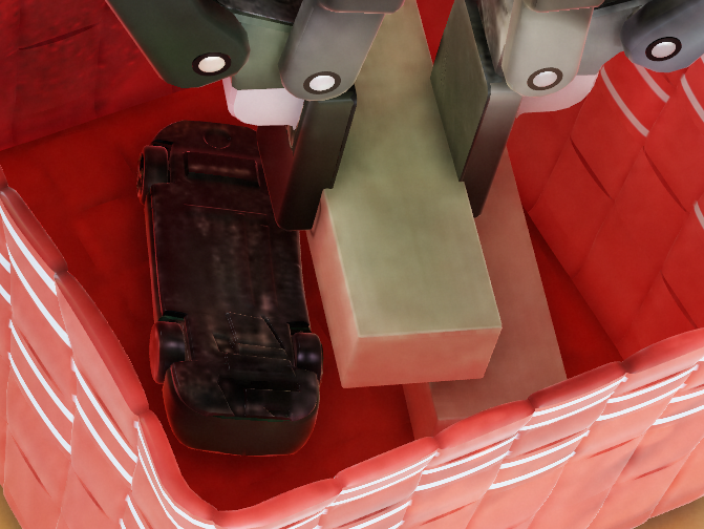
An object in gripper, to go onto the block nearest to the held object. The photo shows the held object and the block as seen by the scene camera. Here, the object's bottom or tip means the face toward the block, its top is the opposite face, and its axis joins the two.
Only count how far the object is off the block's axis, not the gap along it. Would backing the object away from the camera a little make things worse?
No

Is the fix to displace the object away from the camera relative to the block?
Yes

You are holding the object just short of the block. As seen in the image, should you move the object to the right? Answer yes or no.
Yes

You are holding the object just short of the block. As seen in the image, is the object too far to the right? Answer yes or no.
No
